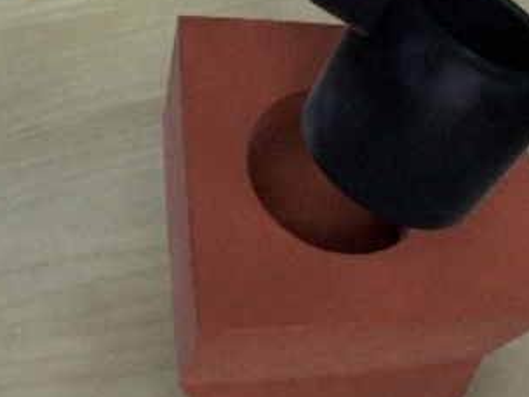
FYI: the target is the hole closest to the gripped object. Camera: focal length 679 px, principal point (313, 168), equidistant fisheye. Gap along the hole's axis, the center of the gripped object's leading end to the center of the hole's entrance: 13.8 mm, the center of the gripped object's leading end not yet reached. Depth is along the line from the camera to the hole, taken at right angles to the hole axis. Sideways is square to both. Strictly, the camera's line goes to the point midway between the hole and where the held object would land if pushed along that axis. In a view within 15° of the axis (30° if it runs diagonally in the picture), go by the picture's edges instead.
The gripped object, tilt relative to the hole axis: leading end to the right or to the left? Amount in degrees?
1° left
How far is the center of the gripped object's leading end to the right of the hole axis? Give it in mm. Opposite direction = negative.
4
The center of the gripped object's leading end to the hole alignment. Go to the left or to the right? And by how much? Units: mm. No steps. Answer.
4 mm left
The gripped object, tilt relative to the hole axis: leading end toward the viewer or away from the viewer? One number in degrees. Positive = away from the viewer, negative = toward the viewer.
-16
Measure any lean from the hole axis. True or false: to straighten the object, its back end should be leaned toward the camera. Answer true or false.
true
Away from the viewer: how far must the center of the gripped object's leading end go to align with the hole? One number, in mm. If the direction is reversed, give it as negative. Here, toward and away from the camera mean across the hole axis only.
5
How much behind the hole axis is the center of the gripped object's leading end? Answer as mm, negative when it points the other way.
-5
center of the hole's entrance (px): (342, 165)
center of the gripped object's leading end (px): (393, 149)
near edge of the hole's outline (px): (294, 237)
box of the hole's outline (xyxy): [246, 87, 431, 253]
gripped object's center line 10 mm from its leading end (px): (443, 78)
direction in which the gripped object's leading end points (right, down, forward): [-0.40, 0.65, 0.65]
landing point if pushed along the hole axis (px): (352, 210)
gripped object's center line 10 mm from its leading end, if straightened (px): (433, 92)
